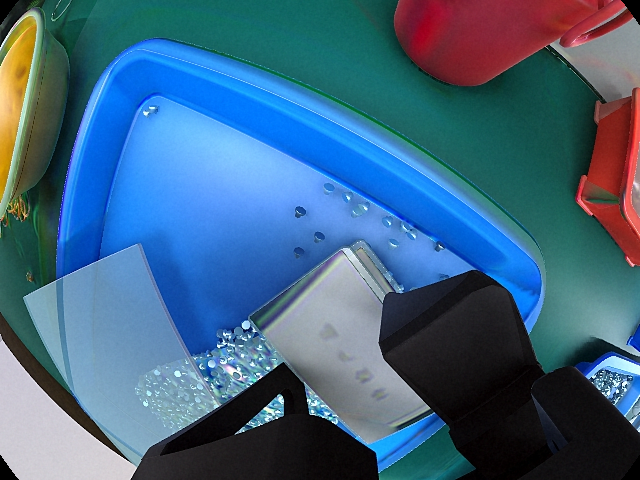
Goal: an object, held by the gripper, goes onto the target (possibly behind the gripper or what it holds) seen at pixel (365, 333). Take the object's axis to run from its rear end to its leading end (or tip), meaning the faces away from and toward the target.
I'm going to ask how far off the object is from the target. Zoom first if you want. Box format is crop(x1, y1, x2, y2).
crop(180, 120, 540, 480)
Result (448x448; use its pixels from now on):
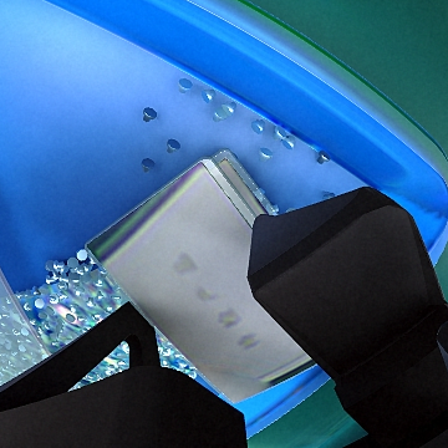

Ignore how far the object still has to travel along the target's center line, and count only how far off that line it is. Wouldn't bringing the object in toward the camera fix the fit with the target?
No

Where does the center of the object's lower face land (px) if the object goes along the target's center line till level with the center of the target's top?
(220, 261)

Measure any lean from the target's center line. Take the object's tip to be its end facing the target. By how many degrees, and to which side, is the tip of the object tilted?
3° to the right

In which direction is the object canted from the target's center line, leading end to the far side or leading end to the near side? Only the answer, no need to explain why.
far side

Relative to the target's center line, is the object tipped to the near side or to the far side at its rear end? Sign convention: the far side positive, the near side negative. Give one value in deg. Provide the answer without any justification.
-7

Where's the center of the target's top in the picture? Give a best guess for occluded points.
(230, 266)

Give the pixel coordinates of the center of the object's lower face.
(224, 304)

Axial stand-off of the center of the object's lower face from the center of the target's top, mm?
31 mm

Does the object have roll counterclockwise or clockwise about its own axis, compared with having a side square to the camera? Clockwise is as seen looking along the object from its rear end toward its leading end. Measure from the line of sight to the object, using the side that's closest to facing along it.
counterclockwise
